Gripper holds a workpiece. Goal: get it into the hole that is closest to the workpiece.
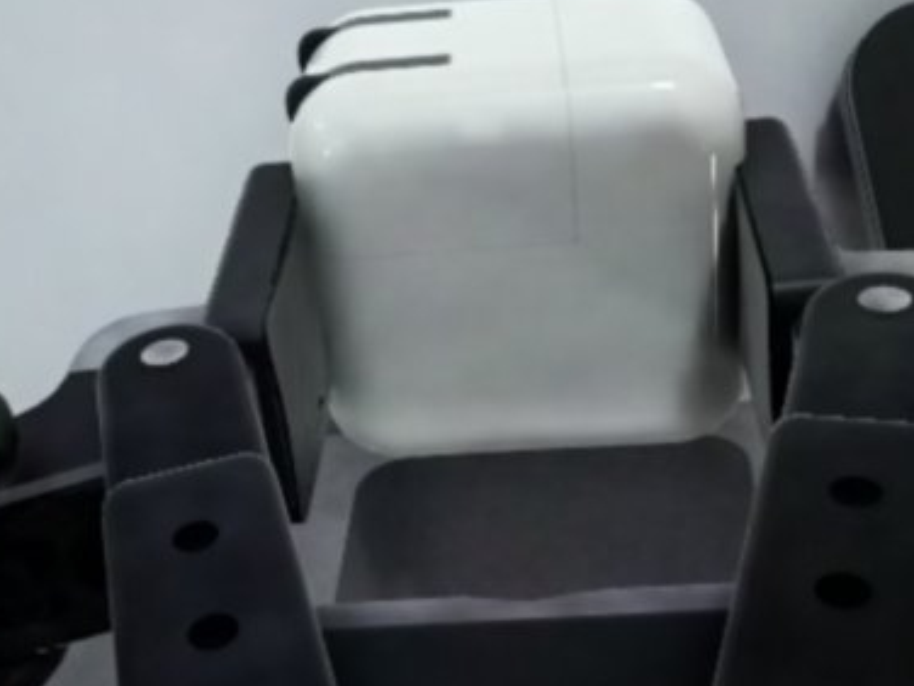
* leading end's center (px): [533, 392]
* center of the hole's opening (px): [547, 528]
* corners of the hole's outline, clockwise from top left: [361, 461], [745, 430], [777, 612], [327, 637]
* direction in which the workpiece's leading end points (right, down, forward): [0.12, 0.89, 0.45]
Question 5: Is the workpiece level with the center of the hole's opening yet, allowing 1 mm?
no
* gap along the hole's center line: 12.4 mm
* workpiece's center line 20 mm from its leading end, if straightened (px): [508, 243]
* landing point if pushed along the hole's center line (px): [548, 478]
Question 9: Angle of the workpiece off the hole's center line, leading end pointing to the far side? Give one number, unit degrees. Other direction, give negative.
1
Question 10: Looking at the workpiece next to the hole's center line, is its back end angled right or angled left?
right
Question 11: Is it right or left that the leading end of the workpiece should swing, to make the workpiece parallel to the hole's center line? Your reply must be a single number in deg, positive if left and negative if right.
-4
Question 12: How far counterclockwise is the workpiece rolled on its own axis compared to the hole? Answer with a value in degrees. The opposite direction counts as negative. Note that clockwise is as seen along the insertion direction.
3
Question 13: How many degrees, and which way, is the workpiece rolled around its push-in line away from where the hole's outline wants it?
3° counterclockwise.
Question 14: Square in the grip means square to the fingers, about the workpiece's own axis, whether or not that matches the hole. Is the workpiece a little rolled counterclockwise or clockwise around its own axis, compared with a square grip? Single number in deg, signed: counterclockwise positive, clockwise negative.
1
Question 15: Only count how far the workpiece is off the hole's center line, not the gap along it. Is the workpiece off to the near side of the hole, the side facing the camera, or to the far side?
far
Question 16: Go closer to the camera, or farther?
Closer.
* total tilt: 4°
